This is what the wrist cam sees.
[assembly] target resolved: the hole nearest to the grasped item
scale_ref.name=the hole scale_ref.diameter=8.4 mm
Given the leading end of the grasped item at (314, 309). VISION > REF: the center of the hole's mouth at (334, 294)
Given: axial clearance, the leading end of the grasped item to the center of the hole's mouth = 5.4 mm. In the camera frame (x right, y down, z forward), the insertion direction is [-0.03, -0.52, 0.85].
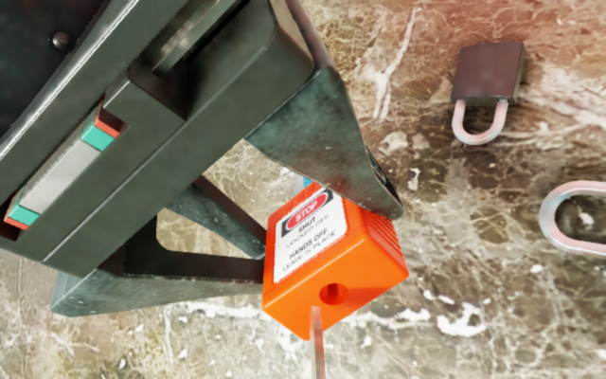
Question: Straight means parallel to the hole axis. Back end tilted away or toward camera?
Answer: toward
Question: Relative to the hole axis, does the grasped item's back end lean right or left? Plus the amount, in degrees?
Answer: 0.2° left
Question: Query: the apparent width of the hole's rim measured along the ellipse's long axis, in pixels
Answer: 30
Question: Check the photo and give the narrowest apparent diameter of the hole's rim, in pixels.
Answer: 22
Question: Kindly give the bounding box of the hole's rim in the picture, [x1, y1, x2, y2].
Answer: [319, 283, 349, 305]
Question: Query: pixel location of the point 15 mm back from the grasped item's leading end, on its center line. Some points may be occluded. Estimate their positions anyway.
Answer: (317, 353)
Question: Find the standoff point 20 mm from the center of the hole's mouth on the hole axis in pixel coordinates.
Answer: (341, 354)
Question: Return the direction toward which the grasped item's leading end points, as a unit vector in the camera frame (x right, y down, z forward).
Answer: [-0.02, -0.46, 0.89]
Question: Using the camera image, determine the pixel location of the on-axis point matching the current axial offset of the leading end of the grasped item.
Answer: (335, 309)
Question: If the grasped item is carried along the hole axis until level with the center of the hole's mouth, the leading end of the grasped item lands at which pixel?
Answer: (313, 295)
